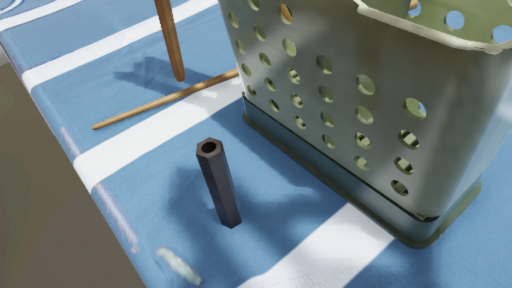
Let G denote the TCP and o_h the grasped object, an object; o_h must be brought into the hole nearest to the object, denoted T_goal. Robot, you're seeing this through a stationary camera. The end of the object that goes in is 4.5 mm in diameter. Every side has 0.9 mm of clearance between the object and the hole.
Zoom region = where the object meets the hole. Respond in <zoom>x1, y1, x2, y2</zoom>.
<zoom>50, 0, 290, 240</zoom>
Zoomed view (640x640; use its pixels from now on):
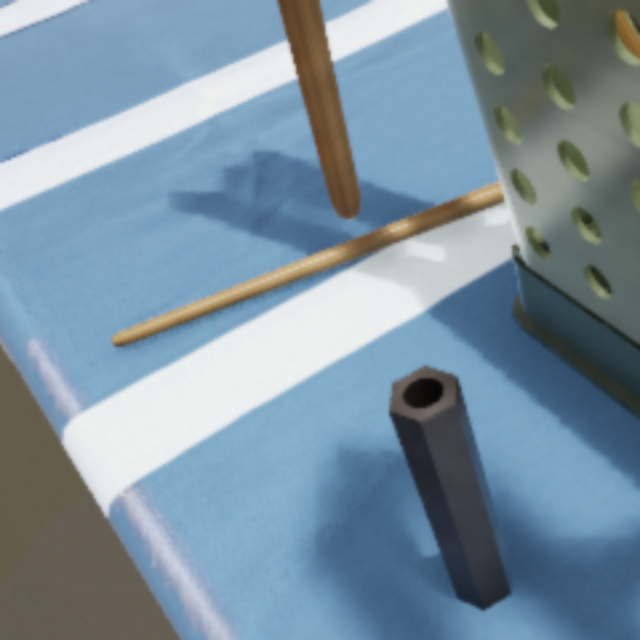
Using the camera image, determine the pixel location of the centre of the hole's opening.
(423, 392)
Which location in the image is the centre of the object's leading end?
(349, 215)
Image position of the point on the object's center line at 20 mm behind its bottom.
(314, 65)
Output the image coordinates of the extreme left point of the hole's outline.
(403, 399)
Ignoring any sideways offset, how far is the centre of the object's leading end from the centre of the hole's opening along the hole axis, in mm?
34.3 mm
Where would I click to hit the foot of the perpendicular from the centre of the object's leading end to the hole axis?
(363, 208)
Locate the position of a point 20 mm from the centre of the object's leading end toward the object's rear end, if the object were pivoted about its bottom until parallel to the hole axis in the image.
(300, 68)
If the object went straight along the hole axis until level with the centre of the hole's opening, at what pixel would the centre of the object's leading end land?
(411, 399)
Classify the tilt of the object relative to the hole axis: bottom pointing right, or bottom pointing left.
left
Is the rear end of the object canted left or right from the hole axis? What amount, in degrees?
right, 4 degrees
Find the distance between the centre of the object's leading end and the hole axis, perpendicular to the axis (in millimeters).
2.0 mm
